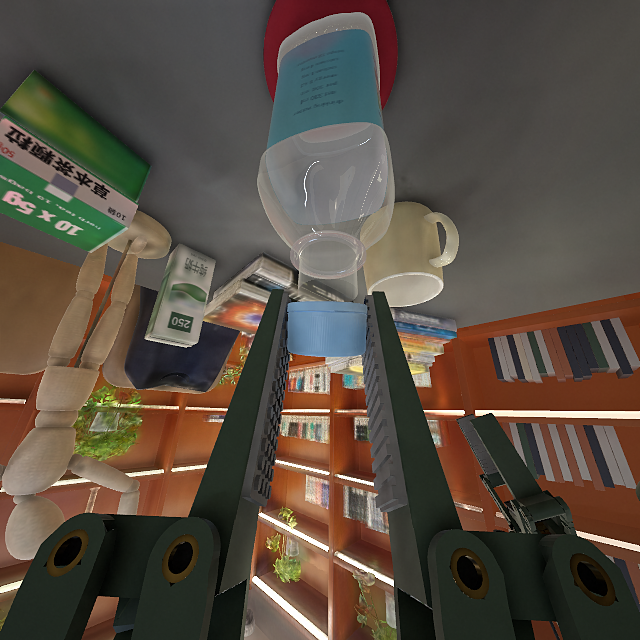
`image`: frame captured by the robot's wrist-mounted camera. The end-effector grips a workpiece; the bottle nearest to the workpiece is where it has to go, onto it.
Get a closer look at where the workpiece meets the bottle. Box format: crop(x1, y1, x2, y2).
crop(210, 150, 430, 370)
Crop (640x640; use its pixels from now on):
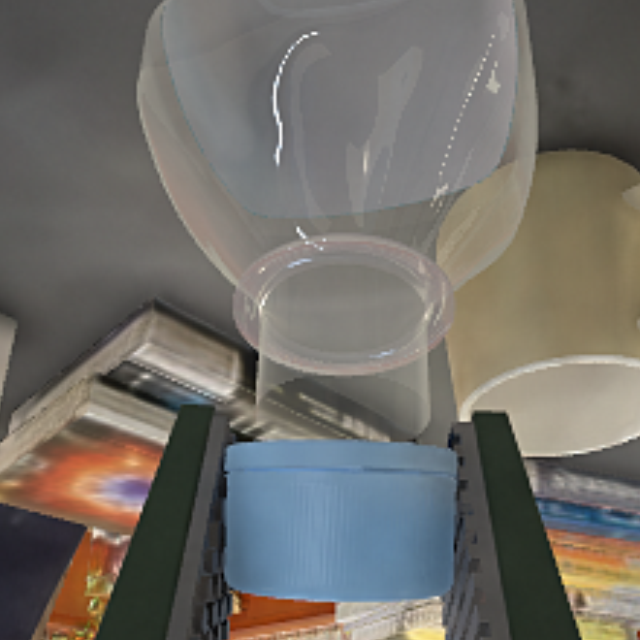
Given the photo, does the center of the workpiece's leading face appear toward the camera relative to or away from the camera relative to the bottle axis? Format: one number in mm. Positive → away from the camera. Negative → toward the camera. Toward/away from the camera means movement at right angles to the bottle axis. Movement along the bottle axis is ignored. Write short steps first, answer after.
Leading end at (341, 451), bottle at (343, 319)
Gap along the axis ≈ 23.2 mm
Pushed straight on, it lands at (343, 310)
Its miss has a component of 8.6 px toward the camera
Scale that way ≈ 4.03 px/mm
Offset = 8.6 / 4.03 = 2.1 mm
Answer: -2.1
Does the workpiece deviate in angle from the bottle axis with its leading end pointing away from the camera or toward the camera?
Toward
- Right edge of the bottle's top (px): (454, 319)
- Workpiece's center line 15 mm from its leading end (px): (338, 560)
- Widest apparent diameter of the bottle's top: 222 px
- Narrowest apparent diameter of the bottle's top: 135 px
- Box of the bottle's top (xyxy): [233, 241, 454, 377]
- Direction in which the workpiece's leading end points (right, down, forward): [0.02, -1.00, 0.02]
